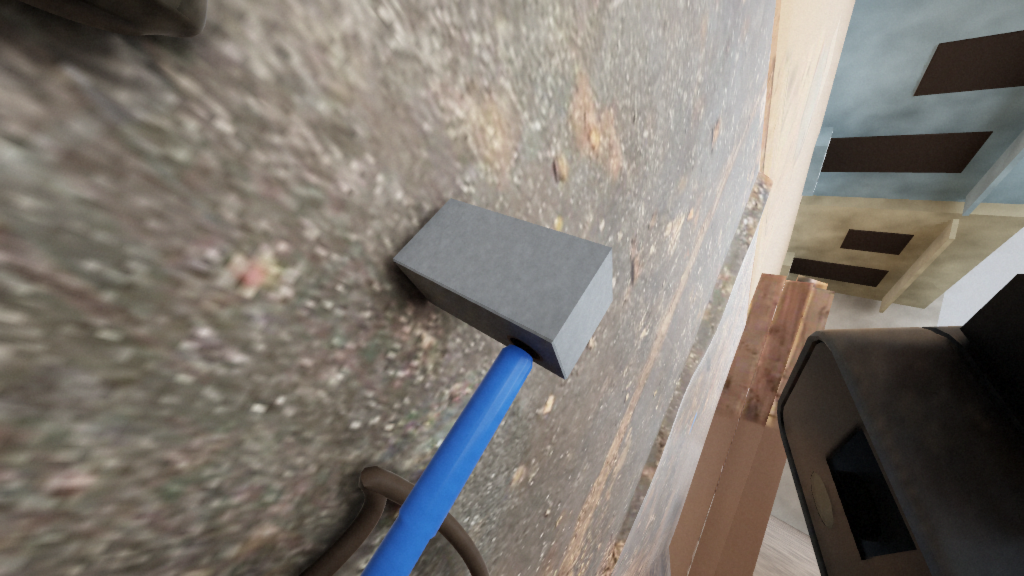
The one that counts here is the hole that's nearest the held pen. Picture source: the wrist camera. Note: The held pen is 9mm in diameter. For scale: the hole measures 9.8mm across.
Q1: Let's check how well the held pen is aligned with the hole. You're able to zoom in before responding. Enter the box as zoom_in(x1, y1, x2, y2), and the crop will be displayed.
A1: zoom_in(430, 290, 590, 450)
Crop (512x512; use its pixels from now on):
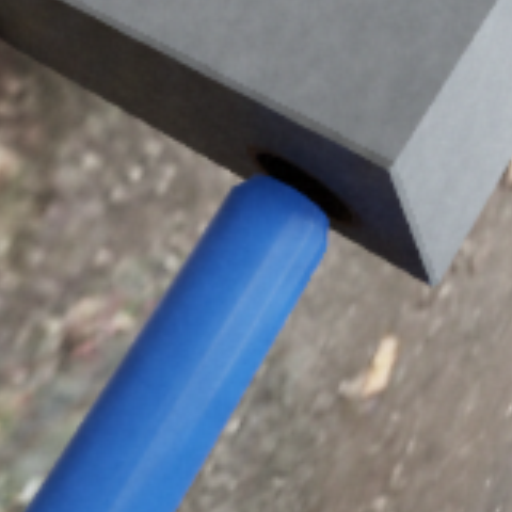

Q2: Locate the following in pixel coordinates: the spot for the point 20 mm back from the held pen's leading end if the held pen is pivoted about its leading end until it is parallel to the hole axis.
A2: (143, 420)

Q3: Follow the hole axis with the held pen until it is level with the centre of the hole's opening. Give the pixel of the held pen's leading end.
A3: (306, 175)

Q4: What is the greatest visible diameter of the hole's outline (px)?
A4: 116 px

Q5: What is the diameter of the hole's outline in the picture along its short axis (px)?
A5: 26 px

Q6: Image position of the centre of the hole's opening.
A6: (303, 187)

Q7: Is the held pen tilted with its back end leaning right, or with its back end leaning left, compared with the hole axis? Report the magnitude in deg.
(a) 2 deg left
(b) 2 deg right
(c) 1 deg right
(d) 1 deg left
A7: b

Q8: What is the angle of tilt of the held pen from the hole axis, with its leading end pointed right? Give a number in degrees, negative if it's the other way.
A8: -2

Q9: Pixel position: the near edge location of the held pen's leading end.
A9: (298, 187)

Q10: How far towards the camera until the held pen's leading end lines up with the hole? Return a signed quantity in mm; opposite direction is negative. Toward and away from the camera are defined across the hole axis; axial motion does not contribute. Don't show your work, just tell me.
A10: -4

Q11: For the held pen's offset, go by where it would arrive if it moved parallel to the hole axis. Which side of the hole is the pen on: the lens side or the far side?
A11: the lens side

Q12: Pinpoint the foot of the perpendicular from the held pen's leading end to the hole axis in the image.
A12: (288, 210)

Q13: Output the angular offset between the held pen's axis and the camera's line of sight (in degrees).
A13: 76 deg

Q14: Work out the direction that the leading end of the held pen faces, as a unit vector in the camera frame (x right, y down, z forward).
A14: [0.52, -0.76, 0.38]

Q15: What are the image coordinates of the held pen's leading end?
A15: (290, 199)

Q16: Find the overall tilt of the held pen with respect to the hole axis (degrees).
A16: 3 deg
